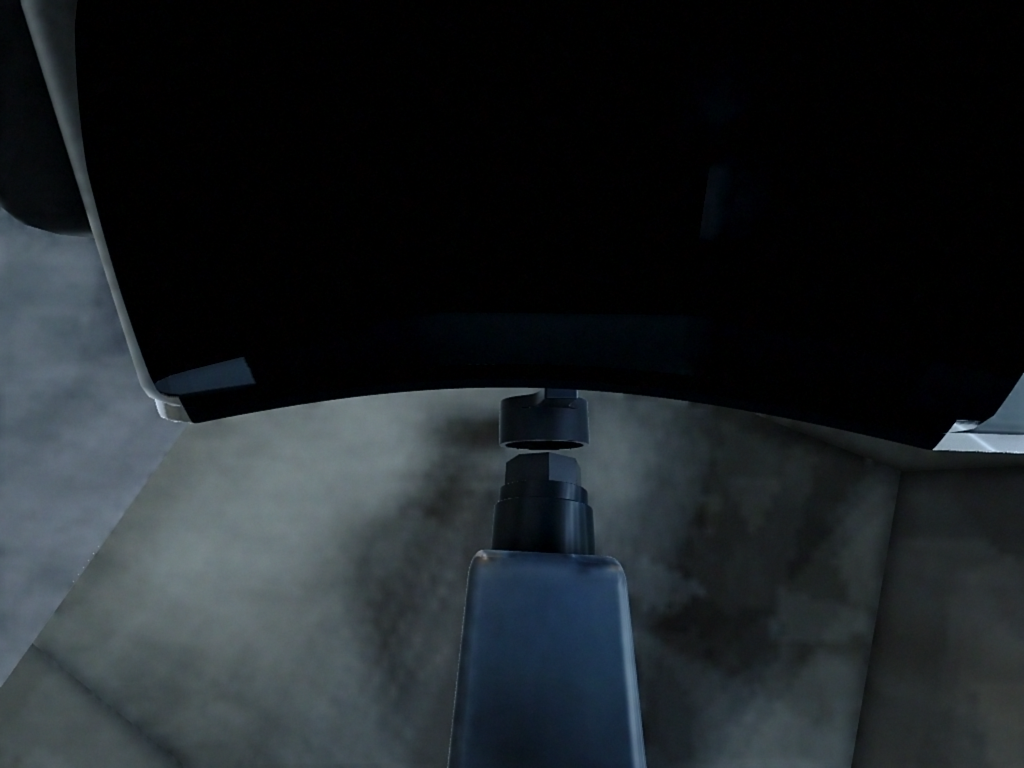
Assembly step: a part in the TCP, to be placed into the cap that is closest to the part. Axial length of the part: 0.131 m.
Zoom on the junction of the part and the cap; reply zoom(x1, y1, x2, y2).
zoom(340, 338, 770, 768)
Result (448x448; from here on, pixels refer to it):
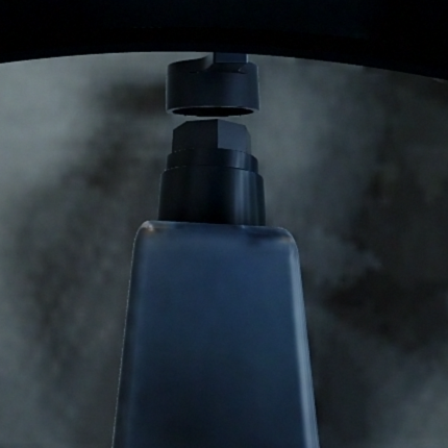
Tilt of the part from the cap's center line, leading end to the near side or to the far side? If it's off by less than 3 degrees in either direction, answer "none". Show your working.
If it were straight, the part would be seen about 86° from end-on
It's seen about 71° from end-on
Its tail end leans 86 - 71 = 15° to the near side, so its leading end points to the far side
So: far side
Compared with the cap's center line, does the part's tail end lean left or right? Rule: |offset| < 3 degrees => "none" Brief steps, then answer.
Leading end at (211, 132)
50 mm back along its center line: (210, 326)
If it were straight, that would be at (214, 313)
The difference has a component of 3.8 px left
At about 3.77 px/mm, that's 3.8 / 3.77 = 1.0 mm
Its tail end leans asin(1.0 / 50) = 1° that way, so its leading end points right
So: none
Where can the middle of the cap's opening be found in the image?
(212, 112)
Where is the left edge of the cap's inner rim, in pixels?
(171, 112)
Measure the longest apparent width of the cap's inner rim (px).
82 px
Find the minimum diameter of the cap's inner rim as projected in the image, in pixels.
10 px
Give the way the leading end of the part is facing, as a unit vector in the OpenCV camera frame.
[0.05, -0.85, 0.53]
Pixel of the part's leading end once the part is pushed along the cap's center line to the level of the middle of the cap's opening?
(211, 112)
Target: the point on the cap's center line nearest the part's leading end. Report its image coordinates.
(212, 132)
